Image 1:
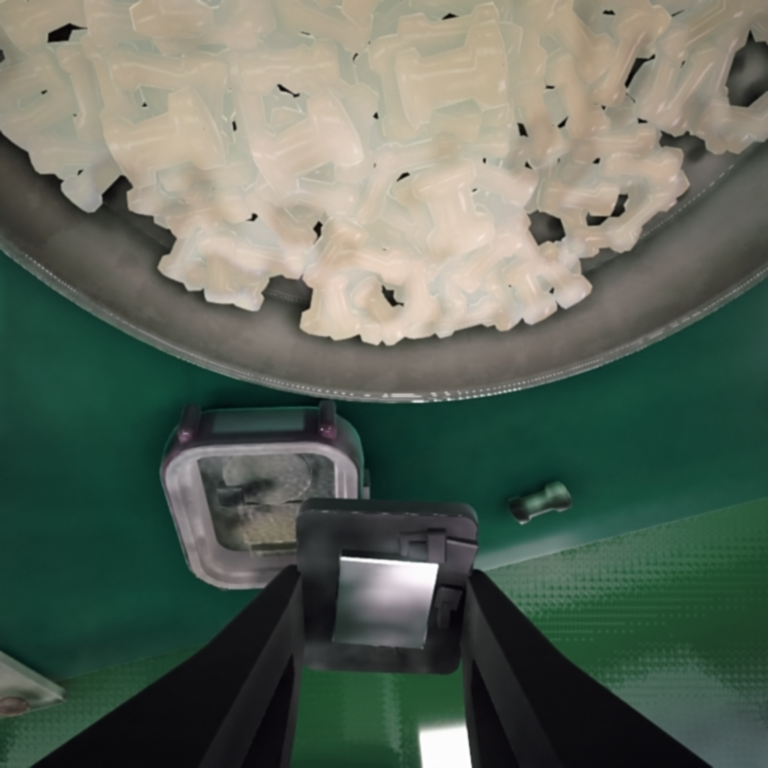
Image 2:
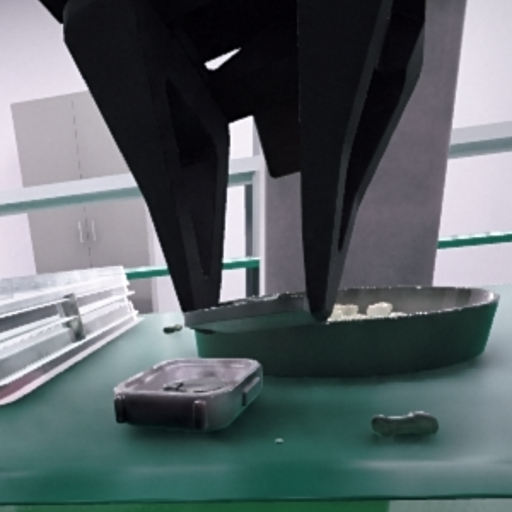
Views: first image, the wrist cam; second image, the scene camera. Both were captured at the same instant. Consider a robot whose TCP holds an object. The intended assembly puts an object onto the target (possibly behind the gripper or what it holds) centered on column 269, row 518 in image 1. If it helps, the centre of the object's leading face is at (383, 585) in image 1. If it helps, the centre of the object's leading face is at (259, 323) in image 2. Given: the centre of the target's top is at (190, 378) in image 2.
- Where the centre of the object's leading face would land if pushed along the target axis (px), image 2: (259, 380)

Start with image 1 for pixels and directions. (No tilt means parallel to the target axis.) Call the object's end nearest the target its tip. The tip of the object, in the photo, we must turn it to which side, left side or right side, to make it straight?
left

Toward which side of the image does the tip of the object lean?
Right

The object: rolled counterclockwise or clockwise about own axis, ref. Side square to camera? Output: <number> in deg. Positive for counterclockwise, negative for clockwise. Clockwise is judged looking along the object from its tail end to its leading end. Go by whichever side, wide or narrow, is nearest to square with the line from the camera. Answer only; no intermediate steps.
-1
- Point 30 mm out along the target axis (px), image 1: (258, 676)
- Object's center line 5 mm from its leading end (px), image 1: (383, 607)
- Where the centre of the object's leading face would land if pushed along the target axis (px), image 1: (377, 513)

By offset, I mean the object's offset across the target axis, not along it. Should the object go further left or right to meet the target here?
left

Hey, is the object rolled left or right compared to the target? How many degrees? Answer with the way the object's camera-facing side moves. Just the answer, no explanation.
Right, 1 degree
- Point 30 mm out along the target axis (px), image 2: (185, 272)
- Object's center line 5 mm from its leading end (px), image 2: (258, 304)
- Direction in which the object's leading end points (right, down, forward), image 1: [0.01, -0.48, 0.88]

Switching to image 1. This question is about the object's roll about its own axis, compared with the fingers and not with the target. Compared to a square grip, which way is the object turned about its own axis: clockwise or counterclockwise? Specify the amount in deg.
Clockwise, 1 degree

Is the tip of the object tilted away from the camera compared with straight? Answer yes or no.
yes

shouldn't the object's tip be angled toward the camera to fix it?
yes
